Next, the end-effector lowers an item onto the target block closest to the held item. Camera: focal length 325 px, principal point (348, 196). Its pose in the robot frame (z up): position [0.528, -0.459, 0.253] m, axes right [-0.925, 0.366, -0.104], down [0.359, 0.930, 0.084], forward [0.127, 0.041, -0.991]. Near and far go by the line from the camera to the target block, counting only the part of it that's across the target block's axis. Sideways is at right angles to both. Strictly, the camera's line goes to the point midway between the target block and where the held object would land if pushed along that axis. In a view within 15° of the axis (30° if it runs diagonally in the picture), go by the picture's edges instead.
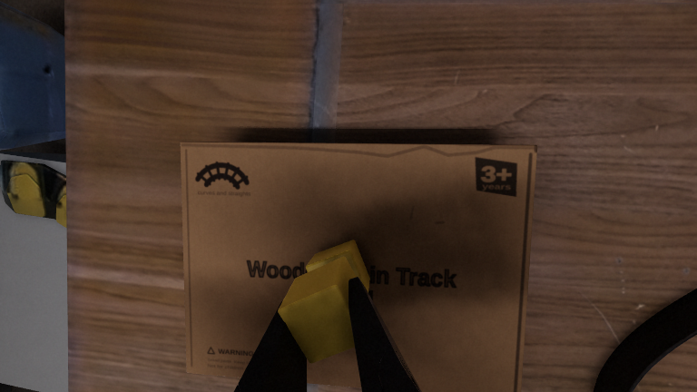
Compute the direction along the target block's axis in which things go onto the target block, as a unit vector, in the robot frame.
[0.00, 0.00, -1.00]

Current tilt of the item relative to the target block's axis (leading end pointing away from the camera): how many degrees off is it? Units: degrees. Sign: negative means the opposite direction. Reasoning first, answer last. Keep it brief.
If it were straight, the item would be seen about 23° from end-on
It's seen about 31° from end-on
Its back end leans 31 - 23 = 8° away from the camera, so its leading end points toward the camera
Final answer: -8

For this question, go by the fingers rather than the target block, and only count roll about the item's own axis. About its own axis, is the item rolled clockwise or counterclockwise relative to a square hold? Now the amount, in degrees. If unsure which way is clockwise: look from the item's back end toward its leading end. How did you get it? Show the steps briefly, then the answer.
Across its leading end, its midline runs from (308, 301) to (358, 279)
Square in the fingers, that would run from (307, 298) to (360, 282)
So it's rolled about 6° counterclockwise
Final answer: 6° counterclockwise

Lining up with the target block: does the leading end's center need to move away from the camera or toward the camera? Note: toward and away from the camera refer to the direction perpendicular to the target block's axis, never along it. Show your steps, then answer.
Leading end at (333, 290), target block at (336, 281)
Gap along the axis ≈ 22.7 mm
Pushed straight on, it lands at (339, 273)
Its miss has a component of 8.0 px toward the camera
Scale that way ≈ 1.89 px/mm
Offset = 8.0 / 1.89 = 4.2 mm
Final answer: away

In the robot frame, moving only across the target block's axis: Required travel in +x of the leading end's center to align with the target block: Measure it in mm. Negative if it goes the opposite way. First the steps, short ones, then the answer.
Move right ≈ -0.3 mm, along [-0.73, 0.69, 0.00]
Move away from the camera ≈ 4.2 mm, along [0.69, 0.73, 0.00]
x: -0.3 × -0.73 + 4.2 × 0.69 = 3.1 mm
Final answer: 3.1

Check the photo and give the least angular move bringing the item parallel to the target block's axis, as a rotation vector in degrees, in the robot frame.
[8, -4, 0]

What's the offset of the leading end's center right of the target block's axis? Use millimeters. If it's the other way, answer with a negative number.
0.3

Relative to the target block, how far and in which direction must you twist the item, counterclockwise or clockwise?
Twist it 5° clockwise.

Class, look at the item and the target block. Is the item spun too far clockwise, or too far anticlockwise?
anticlockwise
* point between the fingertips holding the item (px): (320, 296)
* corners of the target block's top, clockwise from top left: (304, 266), (350, 249), (369, 296), (322, 311)
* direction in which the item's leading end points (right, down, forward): [0.11, -0.24, 0.96]
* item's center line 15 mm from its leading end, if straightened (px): (327, 304)
